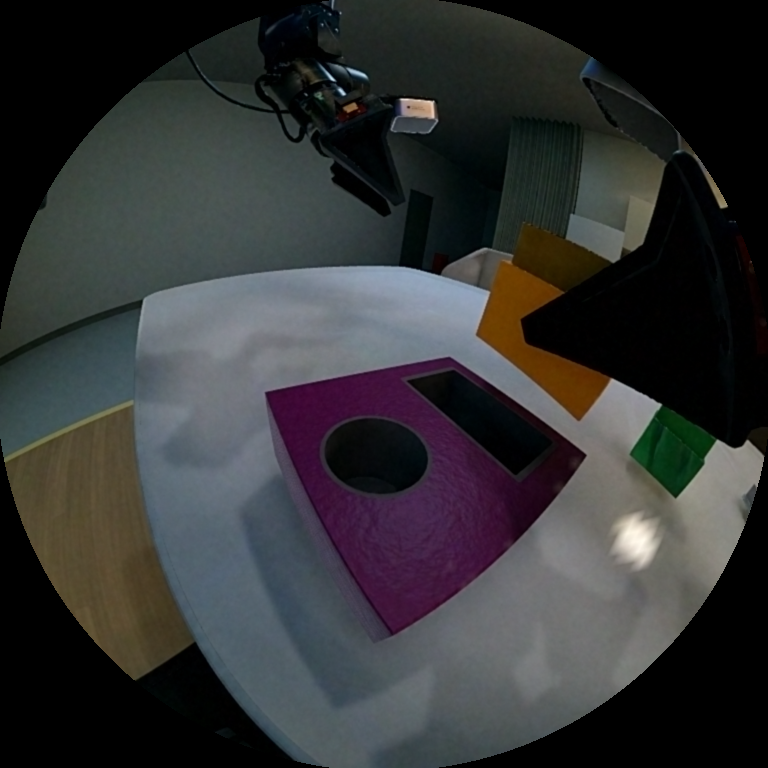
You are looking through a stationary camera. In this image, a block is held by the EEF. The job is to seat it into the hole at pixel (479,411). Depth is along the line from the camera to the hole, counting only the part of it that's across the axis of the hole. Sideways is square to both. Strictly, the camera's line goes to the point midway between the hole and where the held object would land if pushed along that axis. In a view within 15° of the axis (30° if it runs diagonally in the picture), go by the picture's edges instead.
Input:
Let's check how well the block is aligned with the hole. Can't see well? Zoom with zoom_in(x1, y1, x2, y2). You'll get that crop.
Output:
zoom_in(380, 250, 740, 610)
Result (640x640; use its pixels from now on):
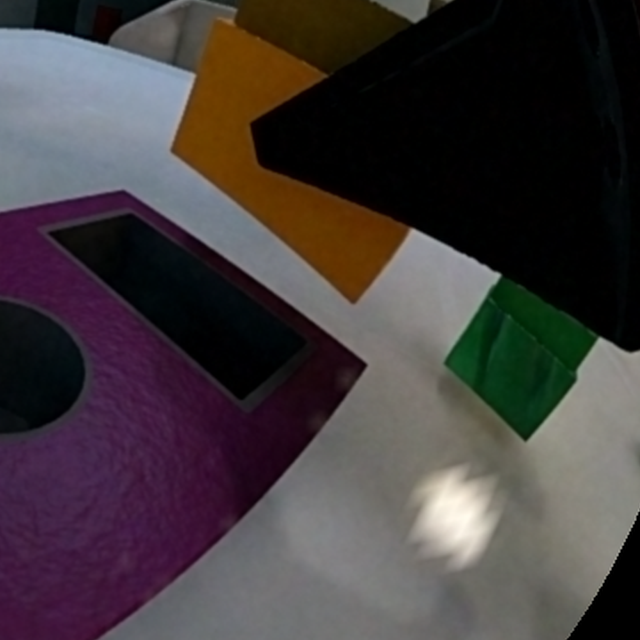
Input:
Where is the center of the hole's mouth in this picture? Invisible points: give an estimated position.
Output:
(176, 286)
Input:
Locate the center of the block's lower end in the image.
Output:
(283, 207)
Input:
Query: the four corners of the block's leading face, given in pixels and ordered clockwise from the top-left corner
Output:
(168, 151), (228, 138), (387, 264), (353, 306)
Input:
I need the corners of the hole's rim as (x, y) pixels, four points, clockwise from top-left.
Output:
(45, 232), (132, 212), (308, 341), (240, 401)
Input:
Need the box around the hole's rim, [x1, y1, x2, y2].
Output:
[45, 212, 308, 401]
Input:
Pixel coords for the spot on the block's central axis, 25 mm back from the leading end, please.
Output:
(325, 124)
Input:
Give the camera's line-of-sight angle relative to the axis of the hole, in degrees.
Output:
59°
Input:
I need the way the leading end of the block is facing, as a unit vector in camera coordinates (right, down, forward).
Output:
[-0.14, 0.75, 0.65]
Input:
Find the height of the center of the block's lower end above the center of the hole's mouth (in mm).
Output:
21 mm
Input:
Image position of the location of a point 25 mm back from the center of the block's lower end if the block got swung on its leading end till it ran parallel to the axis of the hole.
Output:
(316, 117)
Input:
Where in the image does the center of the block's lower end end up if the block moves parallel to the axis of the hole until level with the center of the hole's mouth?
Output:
(255, 271)
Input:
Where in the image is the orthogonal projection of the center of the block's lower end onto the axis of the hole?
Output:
(205, 211)
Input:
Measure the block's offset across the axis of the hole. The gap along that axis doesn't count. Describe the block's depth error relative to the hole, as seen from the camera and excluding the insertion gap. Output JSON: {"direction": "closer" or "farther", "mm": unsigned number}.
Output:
{"direction": "farther", "mm": 25}
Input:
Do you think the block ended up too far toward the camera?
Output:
No
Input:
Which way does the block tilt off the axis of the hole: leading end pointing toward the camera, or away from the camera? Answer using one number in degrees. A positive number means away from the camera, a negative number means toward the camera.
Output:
+7
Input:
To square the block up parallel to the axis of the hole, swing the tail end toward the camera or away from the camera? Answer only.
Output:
Away
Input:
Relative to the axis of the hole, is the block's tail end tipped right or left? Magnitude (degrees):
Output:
Right, 6°
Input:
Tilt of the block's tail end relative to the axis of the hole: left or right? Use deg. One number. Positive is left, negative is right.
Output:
-6
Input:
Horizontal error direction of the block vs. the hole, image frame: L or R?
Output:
R
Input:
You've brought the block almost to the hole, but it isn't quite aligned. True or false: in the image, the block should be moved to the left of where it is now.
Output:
True
